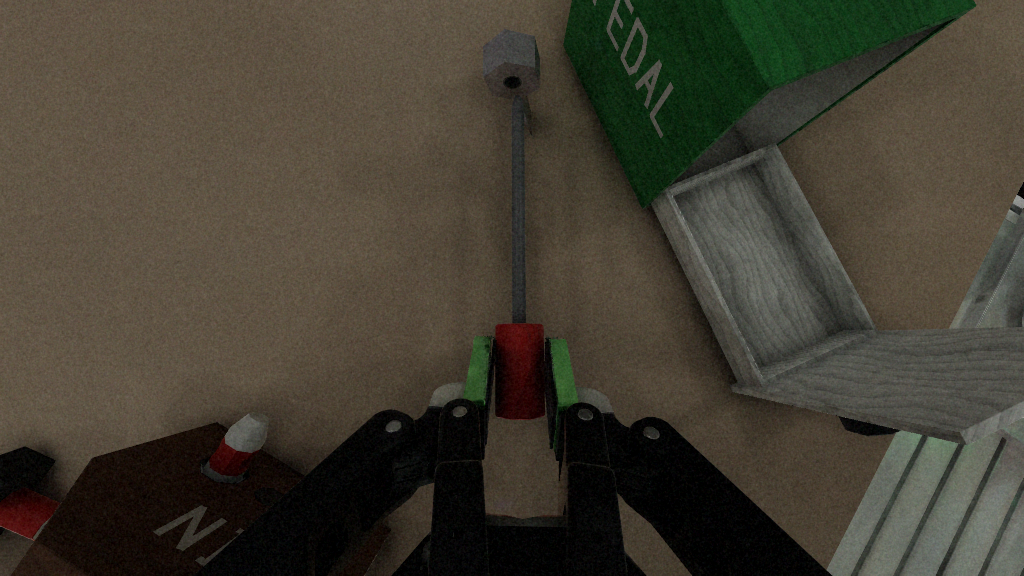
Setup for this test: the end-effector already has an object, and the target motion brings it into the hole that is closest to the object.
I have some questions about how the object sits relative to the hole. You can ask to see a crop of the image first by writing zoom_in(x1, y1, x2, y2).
zoom_in(450, 70, 570, 190)
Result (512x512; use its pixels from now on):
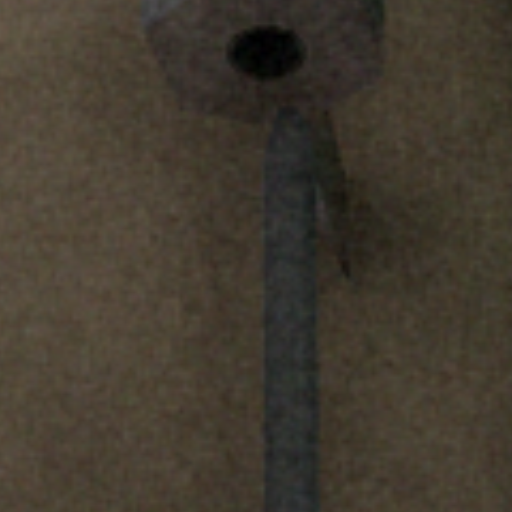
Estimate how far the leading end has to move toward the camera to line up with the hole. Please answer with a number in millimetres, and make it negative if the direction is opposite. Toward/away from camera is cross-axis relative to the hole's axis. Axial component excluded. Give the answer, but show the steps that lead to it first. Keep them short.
Leading end at (288, 110), hole at (266, 53)
Gap along the axis ≈ 3.0 mm
Pushed straight in, it lands at (288, 85)
Its miss has a component of 32.5 px away from the camera
Scale that way ≈ 6.19 px/mm
Offset = 32.5 / 6.19 = 5.3 mm
Final answer: 5.3
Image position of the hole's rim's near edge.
(265, 30)
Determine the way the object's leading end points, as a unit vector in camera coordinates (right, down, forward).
[0.00, -0.99, 0.15]
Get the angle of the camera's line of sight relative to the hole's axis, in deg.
53 degrees
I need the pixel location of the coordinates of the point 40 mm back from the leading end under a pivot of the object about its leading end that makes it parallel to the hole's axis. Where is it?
(292, 456)
